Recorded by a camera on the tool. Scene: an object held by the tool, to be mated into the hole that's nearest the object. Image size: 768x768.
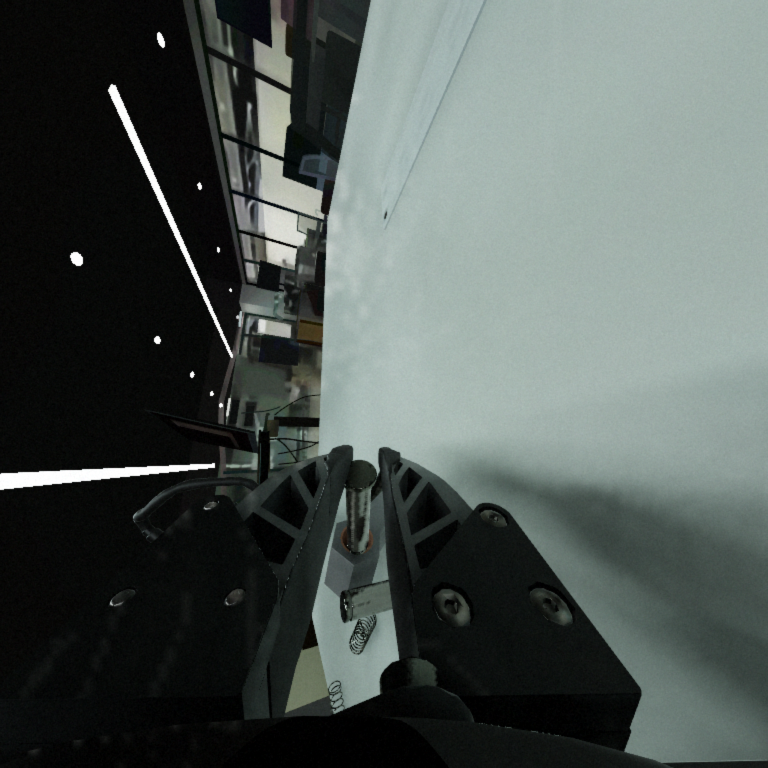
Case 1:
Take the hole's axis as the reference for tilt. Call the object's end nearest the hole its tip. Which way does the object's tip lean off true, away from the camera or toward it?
Away

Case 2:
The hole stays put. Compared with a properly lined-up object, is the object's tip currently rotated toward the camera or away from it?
The tip is rotated 12° away from the camera.

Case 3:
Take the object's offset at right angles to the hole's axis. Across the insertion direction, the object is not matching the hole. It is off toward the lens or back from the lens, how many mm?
Toward the lens, 7 mm.

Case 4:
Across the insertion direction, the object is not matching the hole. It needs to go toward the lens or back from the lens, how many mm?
Back from the lens, 7 mm.

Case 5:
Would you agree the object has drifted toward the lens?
Yes

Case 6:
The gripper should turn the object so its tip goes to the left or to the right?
So the tip goes to the left.

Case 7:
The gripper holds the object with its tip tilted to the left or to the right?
The tip is tilted to the right.

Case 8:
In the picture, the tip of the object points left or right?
right
